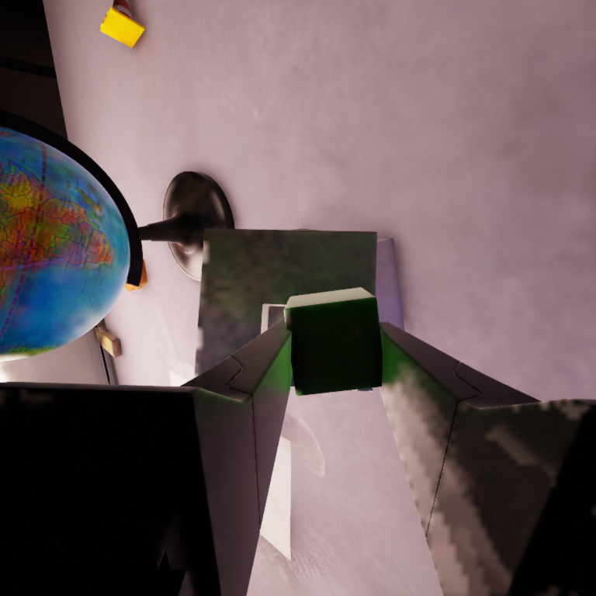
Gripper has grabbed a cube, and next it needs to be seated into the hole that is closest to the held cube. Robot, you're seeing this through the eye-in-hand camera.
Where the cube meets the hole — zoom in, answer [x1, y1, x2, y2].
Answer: [230, 210, 450, 430]
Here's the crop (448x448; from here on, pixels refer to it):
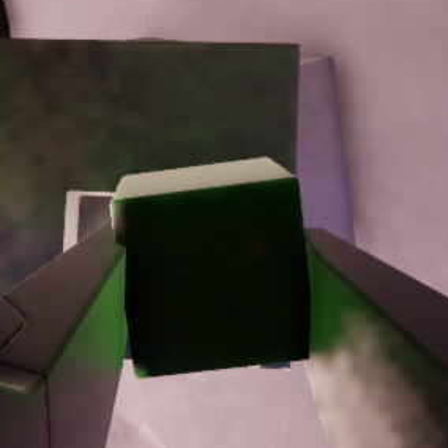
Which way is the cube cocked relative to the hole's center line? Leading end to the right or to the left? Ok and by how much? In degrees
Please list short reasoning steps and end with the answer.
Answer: Leading end at (203, 238)
20 mm back along its center line: (211, 268)
If it were straight, that would be at (204, 239)
The difference has a component of 7.2 px to the right
At about 6.52 px/mm, that's 7.2 / 6.52 = 1.1 mm
Its rear end leans asin(1.1 / 20) = 3° that way, so its leading end points to the left
Answer: left, 3°
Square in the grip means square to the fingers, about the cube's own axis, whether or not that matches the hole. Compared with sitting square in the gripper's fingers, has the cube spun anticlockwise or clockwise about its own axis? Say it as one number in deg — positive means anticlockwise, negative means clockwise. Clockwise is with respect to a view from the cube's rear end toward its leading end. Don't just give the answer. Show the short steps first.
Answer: Across its leading end, its midline runs from (130, 247) to (277, 229)
Square in the fingers, that would run from (130, 237) to (278, 240)
So it's rolled about 9° anticlockwise
Answer: 9
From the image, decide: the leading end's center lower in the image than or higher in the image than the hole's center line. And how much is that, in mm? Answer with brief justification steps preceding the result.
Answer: Leading end at (203, 238), hole at (123, 253)
Gap along the axis ≈ 28.8 mm
Pushed straight in, it lands at (203, 238)
Its miss has a component of 15.9 px toward the top of the picture
Scale that way ≈ 4.44 px/mm
Offset = 15.9 / 4.44 = 3.6 mm
Answer: higher, 3.6 mm
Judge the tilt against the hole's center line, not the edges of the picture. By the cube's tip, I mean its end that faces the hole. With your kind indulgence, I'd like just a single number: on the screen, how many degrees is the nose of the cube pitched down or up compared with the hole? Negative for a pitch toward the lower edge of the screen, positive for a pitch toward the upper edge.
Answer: +13°
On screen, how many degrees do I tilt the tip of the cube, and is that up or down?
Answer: 13°, down
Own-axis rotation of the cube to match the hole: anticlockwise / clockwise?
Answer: clockwise
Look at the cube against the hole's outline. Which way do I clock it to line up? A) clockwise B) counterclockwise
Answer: A
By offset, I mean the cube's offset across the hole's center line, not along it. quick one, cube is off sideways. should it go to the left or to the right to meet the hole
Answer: to the left
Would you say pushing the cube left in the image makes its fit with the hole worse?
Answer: No
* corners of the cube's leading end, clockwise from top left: (120, 175), (269, 156), (285, 300), (140, 318)
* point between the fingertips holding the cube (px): (198, 256)
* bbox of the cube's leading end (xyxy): [120, 156, 285, 318]
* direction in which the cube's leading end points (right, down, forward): [0.04, -0.14, 0.99]
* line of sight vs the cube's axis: 14°
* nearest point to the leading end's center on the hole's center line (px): (104, 258)
